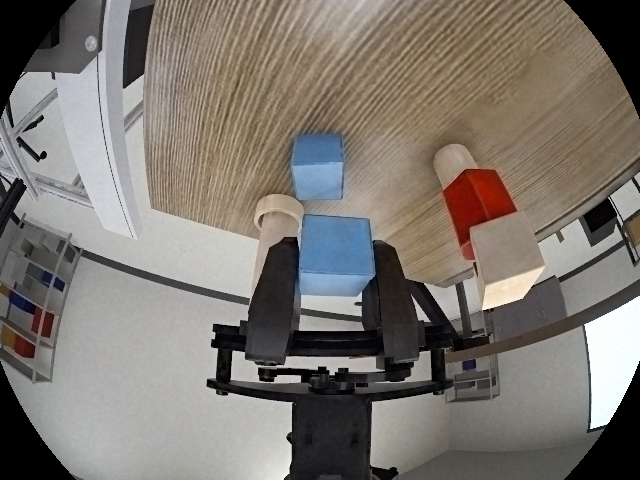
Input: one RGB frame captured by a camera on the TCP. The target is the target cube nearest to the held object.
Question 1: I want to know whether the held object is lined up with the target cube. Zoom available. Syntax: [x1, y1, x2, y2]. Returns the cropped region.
[200, 130, 420, 350]
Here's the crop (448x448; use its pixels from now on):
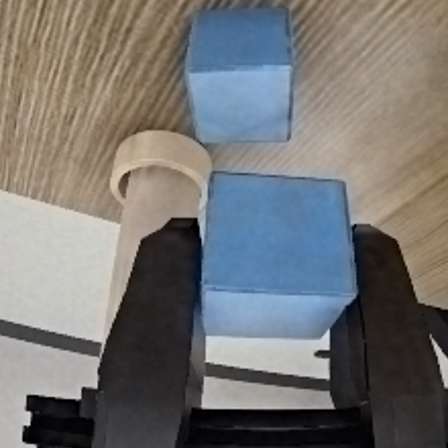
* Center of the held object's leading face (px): (269, 211)
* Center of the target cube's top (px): (241, 108)
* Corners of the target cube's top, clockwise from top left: (182, 69), (295, 66), (292, 144), (197, 145)
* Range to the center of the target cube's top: 13.5 cm
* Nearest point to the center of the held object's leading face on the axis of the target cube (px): (238, 211)

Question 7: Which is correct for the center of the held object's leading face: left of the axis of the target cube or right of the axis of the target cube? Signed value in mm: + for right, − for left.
7.4

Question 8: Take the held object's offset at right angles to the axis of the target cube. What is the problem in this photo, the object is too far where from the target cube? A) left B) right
B

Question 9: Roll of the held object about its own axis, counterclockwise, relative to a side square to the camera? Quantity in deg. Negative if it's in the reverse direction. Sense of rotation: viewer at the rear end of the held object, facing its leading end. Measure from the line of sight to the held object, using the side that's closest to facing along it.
-8

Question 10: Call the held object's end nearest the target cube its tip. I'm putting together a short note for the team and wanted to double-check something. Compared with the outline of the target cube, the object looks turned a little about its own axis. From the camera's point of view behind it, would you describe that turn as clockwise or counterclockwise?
Clockwise

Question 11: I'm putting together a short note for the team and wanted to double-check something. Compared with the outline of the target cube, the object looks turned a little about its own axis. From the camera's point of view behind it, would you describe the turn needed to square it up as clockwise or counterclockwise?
Counterclockwise

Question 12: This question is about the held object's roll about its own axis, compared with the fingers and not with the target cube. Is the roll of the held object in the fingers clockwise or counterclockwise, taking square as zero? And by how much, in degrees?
7 deg clockwise
